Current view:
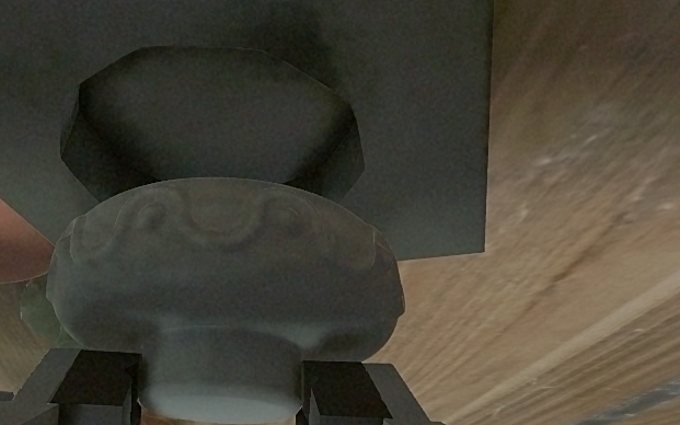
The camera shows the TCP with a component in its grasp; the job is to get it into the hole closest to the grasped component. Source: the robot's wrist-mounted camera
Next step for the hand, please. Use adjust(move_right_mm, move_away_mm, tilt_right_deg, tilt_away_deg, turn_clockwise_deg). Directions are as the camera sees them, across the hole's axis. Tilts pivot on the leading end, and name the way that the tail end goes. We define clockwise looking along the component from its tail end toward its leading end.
adjust(-5.0, -0.5, -1, -4, 0)
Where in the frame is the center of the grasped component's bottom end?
(227, 250)
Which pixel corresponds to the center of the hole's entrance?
(210, 163)
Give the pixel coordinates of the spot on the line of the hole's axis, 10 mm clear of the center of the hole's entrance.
(205, 201)
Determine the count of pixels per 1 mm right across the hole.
4.6
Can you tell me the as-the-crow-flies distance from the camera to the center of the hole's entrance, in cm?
10.9 cm
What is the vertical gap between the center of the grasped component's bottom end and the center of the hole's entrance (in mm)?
20 mm
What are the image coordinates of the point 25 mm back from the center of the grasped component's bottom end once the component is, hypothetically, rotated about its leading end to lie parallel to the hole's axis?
(217, 395)
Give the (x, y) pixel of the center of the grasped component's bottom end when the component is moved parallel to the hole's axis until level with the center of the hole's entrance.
(232, 167)
